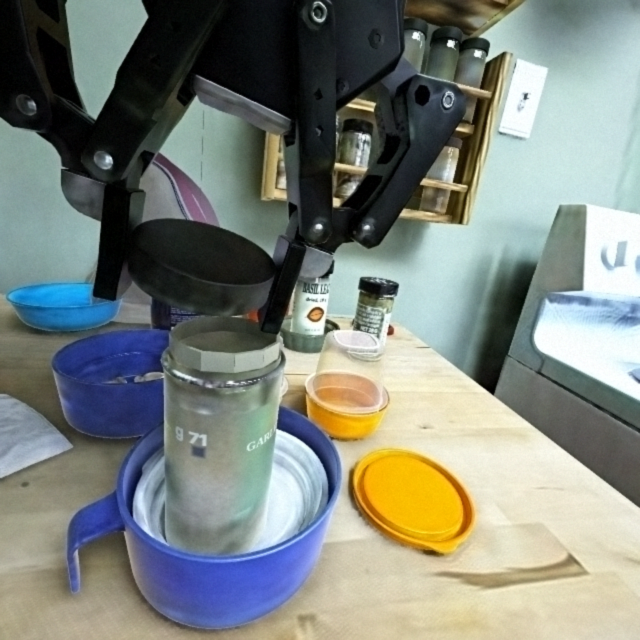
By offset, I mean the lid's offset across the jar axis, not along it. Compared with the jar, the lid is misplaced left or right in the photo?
Left
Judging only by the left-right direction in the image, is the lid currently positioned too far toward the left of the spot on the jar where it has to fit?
Yes
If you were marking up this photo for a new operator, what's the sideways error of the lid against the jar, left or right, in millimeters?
Left, 9.9 mm
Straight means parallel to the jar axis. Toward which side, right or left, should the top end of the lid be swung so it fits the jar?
left
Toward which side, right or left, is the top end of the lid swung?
right
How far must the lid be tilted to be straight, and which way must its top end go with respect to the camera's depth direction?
17 degrees, top end away from the camera
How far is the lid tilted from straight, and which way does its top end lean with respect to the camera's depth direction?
17 degrees, top end toward the camera
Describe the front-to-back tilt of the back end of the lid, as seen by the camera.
Leaning toward the camera
